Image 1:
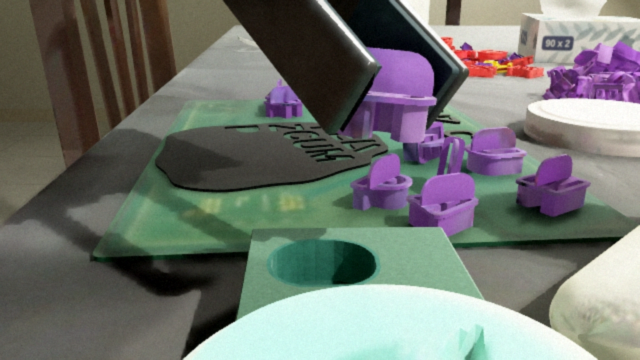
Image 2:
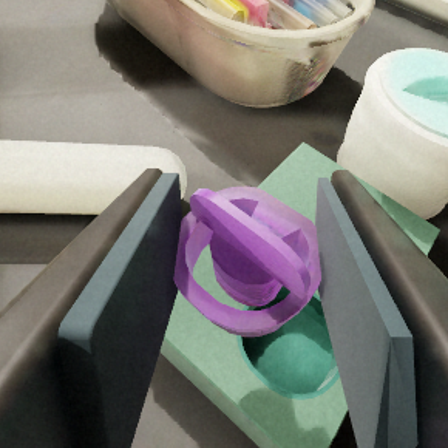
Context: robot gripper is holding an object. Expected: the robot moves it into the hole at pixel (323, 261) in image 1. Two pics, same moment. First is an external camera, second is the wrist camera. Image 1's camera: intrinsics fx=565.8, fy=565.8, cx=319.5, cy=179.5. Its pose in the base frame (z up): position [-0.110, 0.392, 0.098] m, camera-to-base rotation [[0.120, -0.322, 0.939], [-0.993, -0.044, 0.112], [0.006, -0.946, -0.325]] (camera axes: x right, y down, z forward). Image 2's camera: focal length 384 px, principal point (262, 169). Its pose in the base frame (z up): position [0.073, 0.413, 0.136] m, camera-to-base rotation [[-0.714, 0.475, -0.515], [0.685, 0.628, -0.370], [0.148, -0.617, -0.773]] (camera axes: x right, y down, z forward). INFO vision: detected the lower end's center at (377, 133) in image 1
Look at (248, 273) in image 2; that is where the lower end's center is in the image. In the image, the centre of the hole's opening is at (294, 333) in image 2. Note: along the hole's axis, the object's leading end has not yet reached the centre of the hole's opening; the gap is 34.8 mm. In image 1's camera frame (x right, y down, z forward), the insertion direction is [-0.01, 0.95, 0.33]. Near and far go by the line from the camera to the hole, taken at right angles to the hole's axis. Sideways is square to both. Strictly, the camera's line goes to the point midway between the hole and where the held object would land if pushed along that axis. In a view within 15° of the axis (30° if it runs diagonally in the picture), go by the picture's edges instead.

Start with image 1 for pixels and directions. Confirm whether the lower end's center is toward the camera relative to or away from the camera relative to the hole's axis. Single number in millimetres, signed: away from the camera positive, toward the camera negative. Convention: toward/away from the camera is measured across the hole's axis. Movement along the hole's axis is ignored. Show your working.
Image 1: lower end at (377, 133), hole at (323, 261)
Image 2: lower end at (248, 273), hole at (294, 333)
Let g be the gap along the axis, d the offset away from image 1's camera, and s the offset to the right in image 1
s ≈ 14.2 mm
In image 1 it looks 35.3 mm out along the axis: 0.89 g + 0.46 d - 0.02 s = 35.3
In image 2 it looks 3.1 mm out along the axis: 0.34 g - 0.94 d + 0.06 s = 3.1
Solving: g = 34.7 mm, d = 10.2 mm
=> 10.2

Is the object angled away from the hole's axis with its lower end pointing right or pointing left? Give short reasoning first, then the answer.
Lower end at (377, 133)
20 mm back along its center line: (386, 60)
If it were straight, that would be at (380, 60)
The difference has a component of 6.3 px right
At about 3.75 px/mm, that's 6.3 / 3.75 = 1.7 mm
Its top leans asin(1.7 / 20) = 5° that way, so its lower end points left
=> Left

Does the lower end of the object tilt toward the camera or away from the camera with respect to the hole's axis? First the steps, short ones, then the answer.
Lower end at (377, 133)
20 mm back along its center line: (386, 60)
If it were straight, that would be at (380, 60)
The difference has a component of 0.9 px away from the camera
At about 0.5 px/mm, that's 0.9 / 0.5 = 1.8 mm
Its top leans asin(1.8 / 20) = 5° that way, so its lower end points toward the camera
=> Toward

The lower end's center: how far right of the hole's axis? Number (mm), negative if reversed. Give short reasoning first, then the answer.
Lower end at (377, 133), hole at (323, 261)
Gap along the axis ≈ 34.8 mm
Pushed straight in, it lands at (373, 247)
Its miss has a component of 48.9 px right
Scale that way ≈ 3.45 px/mm
Offset = 48.9 / 3.45 = 14.2 mm
=> 14.2
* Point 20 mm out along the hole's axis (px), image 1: (324, 195)
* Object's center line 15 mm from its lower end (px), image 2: (247, 240)
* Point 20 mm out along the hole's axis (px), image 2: (311, 310)
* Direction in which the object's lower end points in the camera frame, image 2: [-0.02, 0.61, 0.79]
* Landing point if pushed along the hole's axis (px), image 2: (233, 323)
